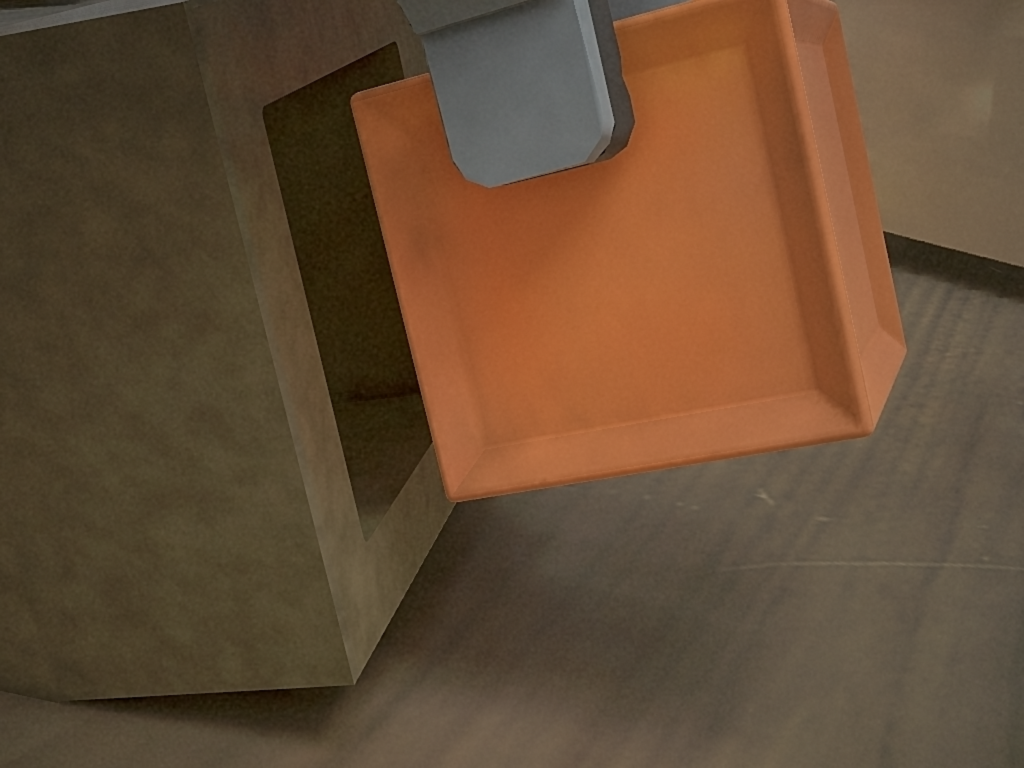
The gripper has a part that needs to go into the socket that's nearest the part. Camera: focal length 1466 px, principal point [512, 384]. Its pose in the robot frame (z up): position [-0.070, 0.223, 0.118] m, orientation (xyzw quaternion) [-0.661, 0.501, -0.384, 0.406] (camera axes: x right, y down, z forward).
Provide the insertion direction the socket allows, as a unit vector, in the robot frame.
[0.00, 0.96, -0.29]
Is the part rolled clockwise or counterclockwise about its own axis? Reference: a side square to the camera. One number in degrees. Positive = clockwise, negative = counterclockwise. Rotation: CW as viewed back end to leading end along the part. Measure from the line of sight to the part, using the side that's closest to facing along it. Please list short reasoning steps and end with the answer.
Across its leading end, its midline runs from [427, 93] to [513, 455]
Square to the camera, that would run from [430, 93] to [510, 457]
So it's rolled about 3° counterclockwise
Final answer: -3
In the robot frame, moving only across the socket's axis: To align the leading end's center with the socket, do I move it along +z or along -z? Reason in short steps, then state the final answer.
Move down in the image ≈ -2.4 mm, along [-0.25, -0.28, -0.93]
Move farther from the camera ≈ -1.6 mm, along [0.97, -0.07, -0.24]
z: -2.4 × -0.93 + -1.6 × -0.24 = 2.6 mm
Final answer: +z
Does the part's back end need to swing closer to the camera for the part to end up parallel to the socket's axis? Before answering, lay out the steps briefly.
If it were straight, the part would be seen about 74° from end-on
It's seen about 68° from end-on
Its back end leans 74 - 68 = 6° closer to the camera, so its leading end points farther from the camera
Final answer: No
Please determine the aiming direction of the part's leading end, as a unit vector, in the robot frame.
[0.08, 0.92, -0.38]
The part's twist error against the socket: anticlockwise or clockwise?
The twist error is clockwise.
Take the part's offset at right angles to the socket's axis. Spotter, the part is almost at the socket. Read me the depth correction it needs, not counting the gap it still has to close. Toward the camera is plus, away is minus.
+1.6 mm
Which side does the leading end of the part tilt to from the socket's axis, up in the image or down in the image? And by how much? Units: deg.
5° down
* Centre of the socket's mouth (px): [382, 271]
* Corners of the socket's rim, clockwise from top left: [260, 107], [396, 40], [468, 387], [365, 545]
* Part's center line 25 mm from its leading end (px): [638, 240]
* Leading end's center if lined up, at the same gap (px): [465, 260]
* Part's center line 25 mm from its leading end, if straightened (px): [645, 255]
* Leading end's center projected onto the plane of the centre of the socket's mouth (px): [388, 287]
